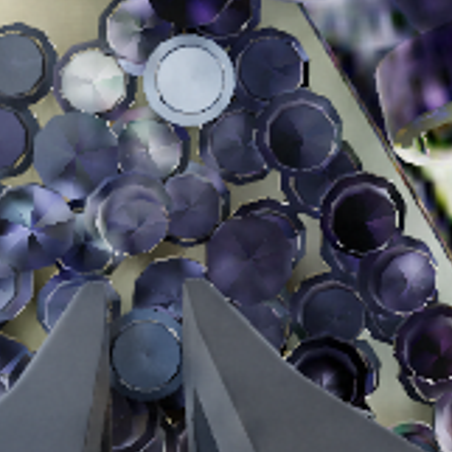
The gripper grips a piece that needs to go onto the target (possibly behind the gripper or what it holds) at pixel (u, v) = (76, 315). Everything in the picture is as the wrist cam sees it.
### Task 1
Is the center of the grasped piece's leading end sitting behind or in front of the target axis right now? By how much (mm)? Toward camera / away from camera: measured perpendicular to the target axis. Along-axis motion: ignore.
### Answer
Behind, 2 mm
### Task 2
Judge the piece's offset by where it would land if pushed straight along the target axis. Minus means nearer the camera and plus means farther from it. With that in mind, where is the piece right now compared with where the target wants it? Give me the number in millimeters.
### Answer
+2 mm
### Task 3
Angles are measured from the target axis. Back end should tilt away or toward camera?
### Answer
away
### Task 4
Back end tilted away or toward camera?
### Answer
toward
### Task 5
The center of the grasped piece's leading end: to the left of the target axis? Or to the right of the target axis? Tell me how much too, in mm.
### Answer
Right, 11 mm
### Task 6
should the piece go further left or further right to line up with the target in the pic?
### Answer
further left
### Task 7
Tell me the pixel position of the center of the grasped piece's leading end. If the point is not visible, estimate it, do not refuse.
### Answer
[144, 354]
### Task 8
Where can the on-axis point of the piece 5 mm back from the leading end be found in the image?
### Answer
[146, 355]
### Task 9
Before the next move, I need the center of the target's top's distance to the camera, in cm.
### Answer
13.0 cm
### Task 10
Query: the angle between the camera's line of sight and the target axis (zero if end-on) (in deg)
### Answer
15°
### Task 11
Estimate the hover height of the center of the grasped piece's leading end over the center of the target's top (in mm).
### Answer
6 mm
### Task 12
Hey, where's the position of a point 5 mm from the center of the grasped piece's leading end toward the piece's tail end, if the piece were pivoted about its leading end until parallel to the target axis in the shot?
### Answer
[144, 365]
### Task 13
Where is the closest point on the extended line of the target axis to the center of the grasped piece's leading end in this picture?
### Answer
[72, 326]
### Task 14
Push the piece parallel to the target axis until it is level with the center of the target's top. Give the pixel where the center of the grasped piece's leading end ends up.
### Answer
[145, 342]
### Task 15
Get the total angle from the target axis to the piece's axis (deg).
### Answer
16°
